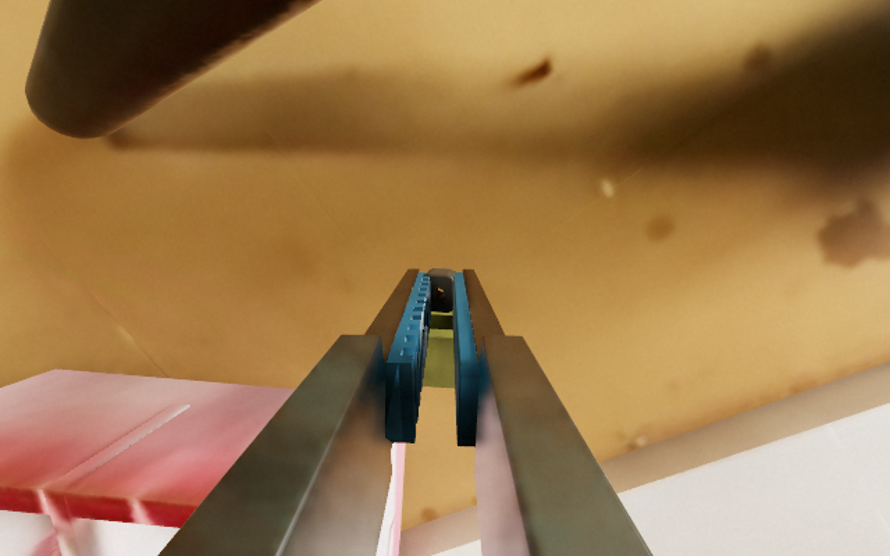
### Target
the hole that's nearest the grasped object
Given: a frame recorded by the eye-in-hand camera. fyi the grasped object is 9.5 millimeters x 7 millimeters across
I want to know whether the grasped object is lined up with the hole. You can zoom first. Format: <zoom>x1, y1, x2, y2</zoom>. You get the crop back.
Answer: <zoom>350, 240, 500, 390</zoom>
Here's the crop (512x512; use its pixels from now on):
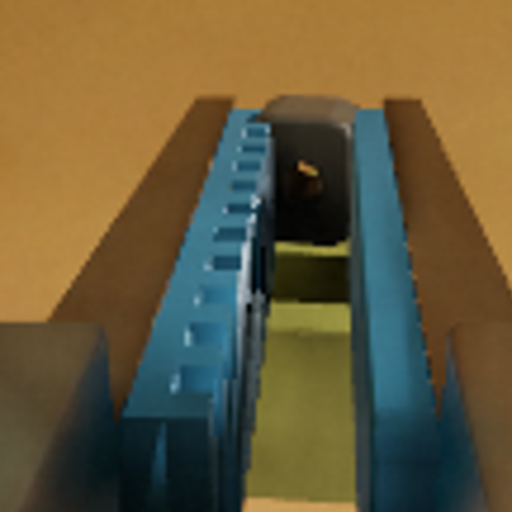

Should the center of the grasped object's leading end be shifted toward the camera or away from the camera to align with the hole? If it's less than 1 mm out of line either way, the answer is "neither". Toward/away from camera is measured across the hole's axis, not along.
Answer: Away

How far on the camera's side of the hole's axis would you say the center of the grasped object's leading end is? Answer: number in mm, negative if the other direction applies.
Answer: 6.6

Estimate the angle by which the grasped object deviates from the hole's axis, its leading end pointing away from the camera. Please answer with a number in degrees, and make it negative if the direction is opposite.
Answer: -13

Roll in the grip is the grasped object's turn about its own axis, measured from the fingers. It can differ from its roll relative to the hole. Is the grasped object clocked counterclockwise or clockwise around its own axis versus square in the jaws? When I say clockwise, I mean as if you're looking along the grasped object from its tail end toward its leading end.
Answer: Clockwise

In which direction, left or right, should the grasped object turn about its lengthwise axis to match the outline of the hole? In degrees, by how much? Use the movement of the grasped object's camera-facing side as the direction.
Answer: 6 deg right

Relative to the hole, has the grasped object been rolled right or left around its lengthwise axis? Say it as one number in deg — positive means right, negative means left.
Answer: -6

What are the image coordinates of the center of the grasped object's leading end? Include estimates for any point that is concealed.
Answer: (307, 230)

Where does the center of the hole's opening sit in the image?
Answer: (304, 277)

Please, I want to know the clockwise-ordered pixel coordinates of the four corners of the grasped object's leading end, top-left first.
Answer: (268, 212), (359, 218), (350, 250), (252, 243)

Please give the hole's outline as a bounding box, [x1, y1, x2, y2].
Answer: [252, 251, 353, 305]

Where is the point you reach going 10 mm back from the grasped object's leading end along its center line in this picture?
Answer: (307, 131)

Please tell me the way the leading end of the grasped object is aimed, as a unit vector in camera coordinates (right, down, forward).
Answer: [0.00, 0.94, 0.33]

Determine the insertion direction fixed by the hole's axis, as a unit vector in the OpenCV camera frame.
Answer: [-0.03, 0.84, 0.54]

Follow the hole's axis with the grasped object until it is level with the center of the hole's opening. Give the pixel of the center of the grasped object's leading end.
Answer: (305, 321)

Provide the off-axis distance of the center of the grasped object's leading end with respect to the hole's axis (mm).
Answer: 6.6

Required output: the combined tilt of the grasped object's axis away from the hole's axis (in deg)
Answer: 13
